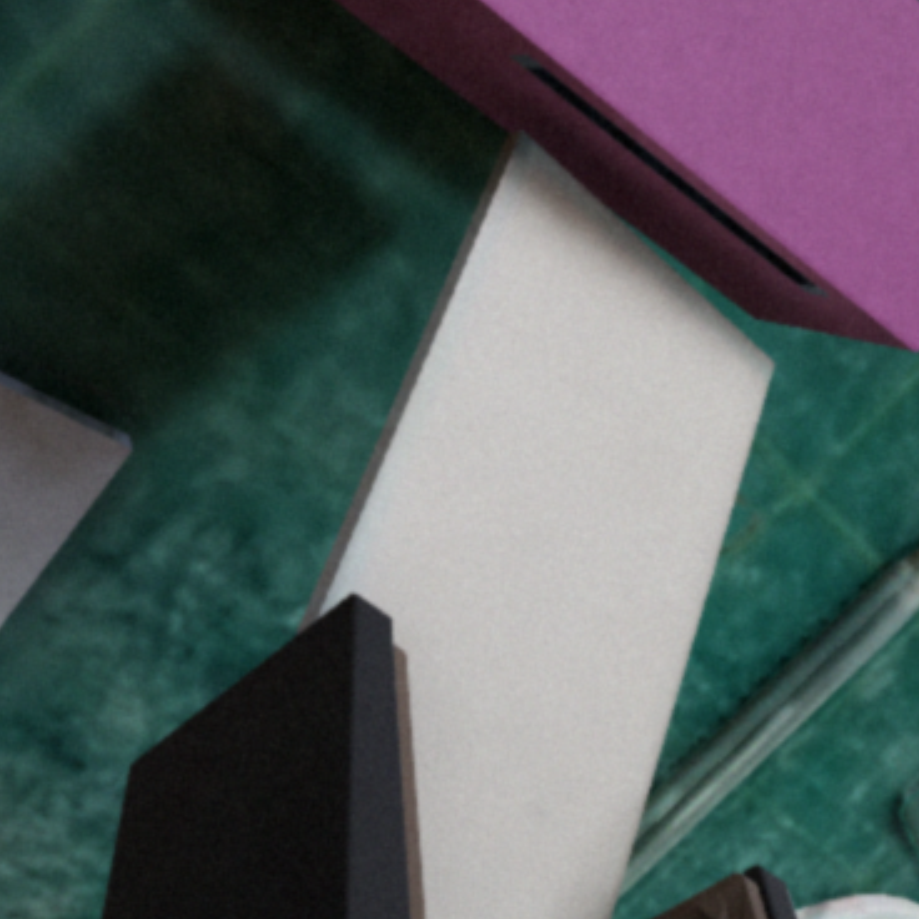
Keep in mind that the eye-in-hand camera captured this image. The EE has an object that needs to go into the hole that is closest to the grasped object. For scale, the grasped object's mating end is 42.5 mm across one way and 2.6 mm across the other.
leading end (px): (649, 249)
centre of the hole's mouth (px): (680, 184)
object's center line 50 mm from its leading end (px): (498, 677)
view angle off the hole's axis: 73°
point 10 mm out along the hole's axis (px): (637, 269)
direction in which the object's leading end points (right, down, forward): [0.35, -0.79, 0.50]
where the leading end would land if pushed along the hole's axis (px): (668, 211)
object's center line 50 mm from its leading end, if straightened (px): (433, 667)
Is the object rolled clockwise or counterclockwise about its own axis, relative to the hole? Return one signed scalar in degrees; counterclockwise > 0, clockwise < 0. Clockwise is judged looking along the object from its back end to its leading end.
3
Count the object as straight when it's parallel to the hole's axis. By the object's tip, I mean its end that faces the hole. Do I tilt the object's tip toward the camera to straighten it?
Yes.
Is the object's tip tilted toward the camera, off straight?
No.
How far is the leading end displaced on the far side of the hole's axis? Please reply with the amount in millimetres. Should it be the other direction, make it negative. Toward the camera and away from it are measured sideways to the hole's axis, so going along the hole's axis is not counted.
11.3
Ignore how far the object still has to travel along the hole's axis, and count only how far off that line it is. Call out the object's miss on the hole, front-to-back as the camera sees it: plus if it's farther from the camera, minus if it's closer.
+11.3 mm
